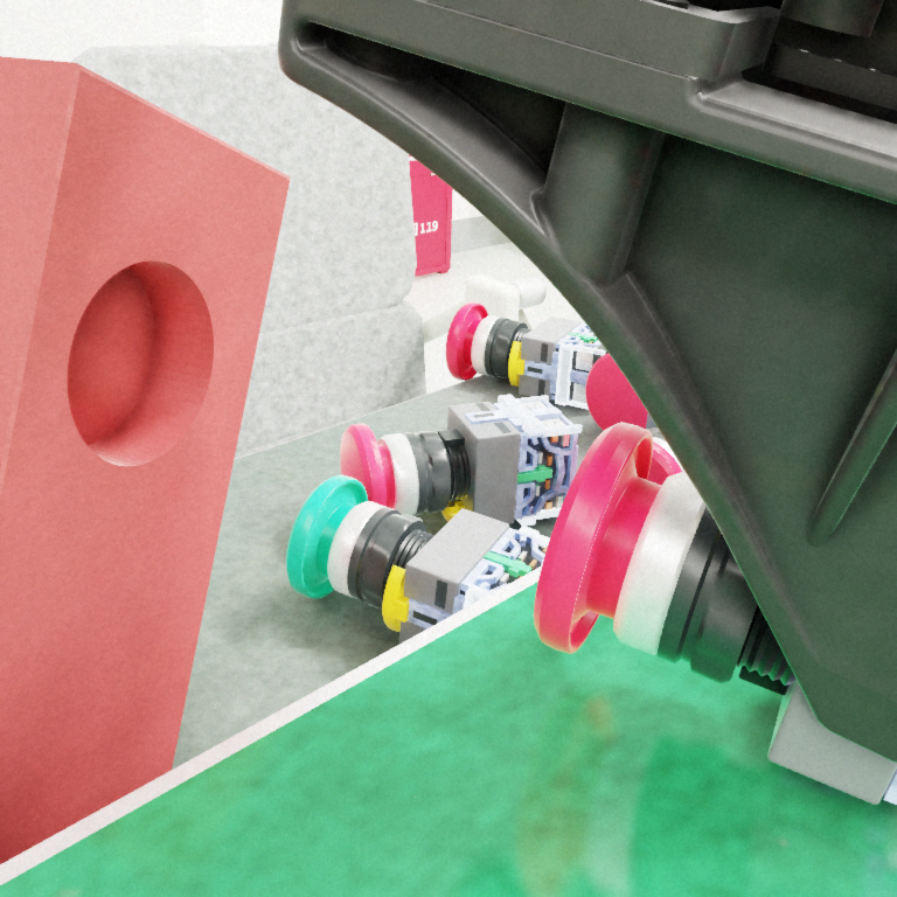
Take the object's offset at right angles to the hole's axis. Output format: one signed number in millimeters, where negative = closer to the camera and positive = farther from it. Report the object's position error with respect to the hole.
8.1
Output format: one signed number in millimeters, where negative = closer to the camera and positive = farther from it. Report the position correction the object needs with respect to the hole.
-8.1
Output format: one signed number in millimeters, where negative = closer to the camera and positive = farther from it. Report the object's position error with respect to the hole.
8.1
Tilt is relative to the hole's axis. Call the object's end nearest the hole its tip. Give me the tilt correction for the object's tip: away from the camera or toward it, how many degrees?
Away from the camera, 4°
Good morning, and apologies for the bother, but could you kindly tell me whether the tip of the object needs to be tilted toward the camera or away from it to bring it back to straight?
Away
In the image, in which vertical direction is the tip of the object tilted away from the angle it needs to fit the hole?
Up
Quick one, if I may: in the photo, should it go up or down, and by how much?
Up, 10.0 mm
